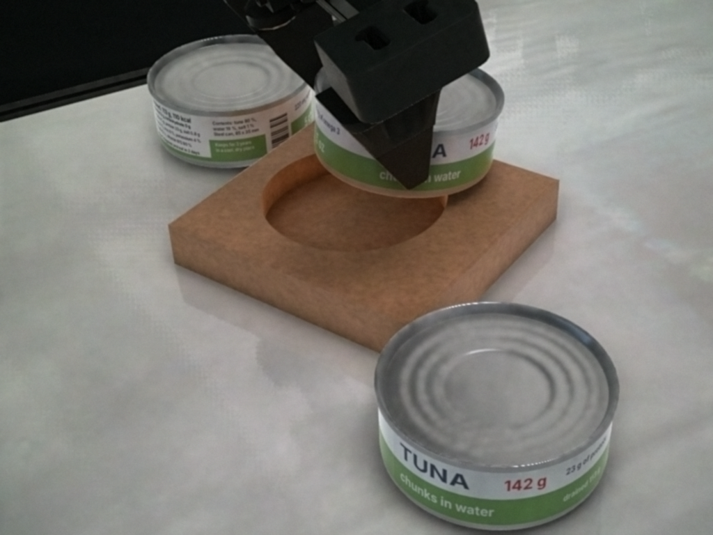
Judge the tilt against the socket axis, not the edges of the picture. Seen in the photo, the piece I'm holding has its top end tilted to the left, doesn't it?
No

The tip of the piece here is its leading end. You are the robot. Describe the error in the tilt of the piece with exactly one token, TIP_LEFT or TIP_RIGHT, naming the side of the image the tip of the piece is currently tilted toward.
TIP_LEFT

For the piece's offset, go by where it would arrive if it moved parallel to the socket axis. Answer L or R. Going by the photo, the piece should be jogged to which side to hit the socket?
L

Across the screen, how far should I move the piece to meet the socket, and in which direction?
23.0 mm to the left

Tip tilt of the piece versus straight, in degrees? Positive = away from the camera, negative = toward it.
-3°

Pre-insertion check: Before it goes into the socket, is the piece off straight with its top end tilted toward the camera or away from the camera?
Its top end is tilted 3° away from the camera.

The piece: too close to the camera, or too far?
Too far

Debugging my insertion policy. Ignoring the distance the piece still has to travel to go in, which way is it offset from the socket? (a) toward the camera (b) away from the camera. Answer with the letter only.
b
